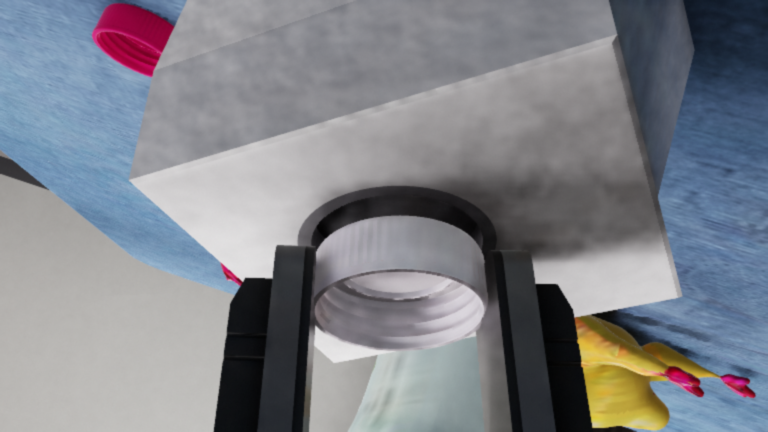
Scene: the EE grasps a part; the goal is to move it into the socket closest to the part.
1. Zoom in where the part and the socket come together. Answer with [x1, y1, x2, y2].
[220, 112, 540, 432]
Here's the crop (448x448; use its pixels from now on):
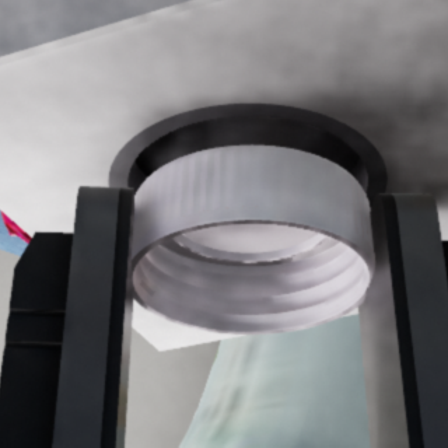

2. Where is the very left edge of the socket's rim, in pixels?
[128, 189]

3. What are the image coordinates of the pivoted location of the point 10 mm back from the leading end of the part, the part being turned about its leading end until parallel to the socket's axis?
[251, 272]

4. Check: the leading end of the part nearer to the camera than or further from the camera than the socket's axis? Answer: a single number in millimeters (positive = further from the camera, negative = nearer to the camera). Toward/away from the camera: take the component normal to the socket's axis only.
-1.5

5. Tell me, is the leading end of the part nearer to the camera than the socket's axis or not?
Yes

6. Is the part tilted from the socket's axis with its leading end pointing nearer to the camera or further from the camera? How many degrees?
Nearer, 1 deg

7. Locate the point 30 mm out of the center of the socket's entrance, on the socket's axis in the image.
[250, 393]

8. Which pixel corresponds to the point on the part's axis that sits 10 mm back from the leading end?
[250, 273]

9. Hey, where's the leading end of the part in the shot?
[250, 206]

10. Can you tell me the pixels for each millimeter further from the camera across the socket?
4.0

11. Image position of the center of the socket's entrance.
[247, 187]

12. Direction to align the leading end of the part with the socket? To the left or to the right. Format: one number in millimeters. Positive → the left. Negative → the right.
0.3

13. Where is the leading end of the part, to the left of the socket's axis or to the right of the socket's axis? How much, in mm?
Right, 0.3 mm

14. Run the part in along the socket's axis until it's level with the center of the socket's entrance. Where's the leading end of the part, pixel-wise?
[249, 181]

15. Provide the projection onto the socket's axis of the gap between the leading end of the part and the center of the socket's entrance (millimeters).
4.0 mm

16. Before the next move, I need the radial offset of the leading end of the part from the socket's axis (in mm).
1.5 mm
